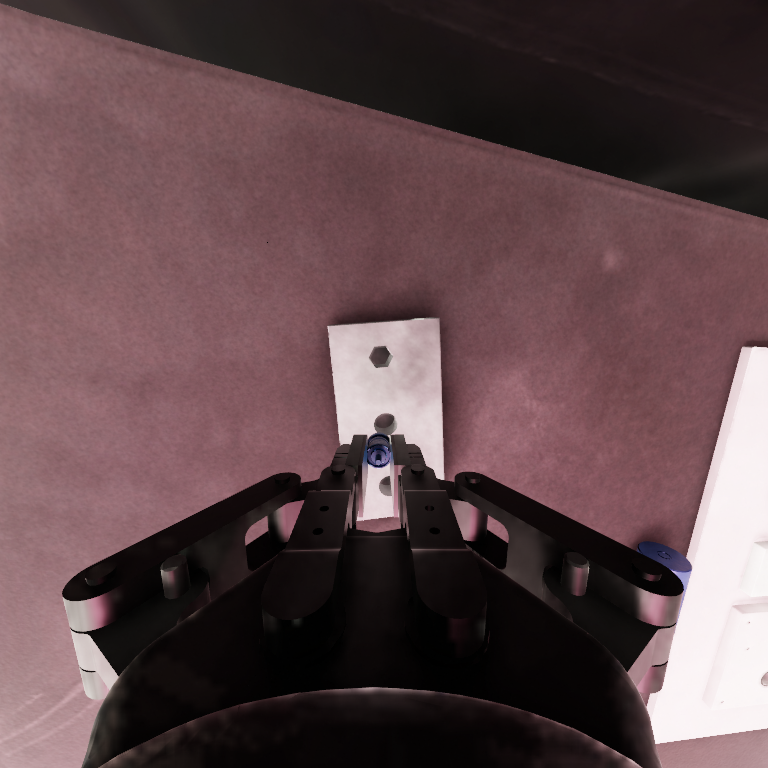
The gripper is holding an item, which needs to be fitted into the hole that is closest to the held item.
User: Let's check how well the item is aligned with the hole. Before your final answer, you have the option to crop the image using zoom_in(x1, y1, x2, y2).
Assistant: zoom_in(310, 390, 410, 490)
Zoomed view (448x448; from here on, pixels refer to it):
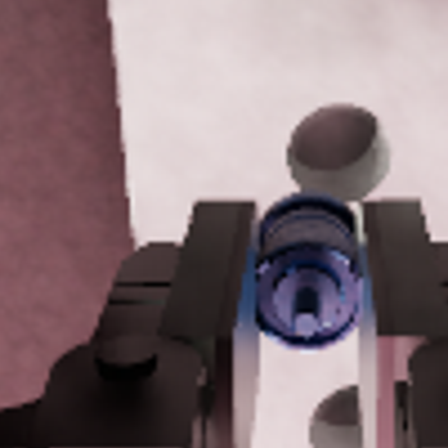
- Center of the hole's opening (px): [339, 154]
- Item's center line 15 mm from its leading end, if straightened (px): [323, 296]
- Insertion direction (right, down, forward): [-0.11, -0.21, 0.97]
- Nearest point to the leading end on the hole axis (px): [364, 227]
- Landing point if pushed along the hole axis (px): [291, 167]
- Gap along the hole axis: 25.6 mm
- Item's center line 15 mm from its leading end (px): [307, 294]
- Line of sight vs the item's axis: 22°
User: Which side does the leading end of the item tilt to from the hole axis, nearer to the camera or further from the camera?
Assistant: Further
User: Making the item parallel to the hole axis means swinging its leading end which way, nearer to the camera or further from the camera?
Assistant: Nearer
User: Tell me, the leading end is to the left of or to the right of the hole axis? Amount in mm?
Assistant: 6.7 mm left
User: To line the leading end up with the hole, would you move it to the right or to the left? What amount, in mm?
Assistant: 6.7 mm right
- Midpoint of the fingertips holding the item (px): [308, 308]
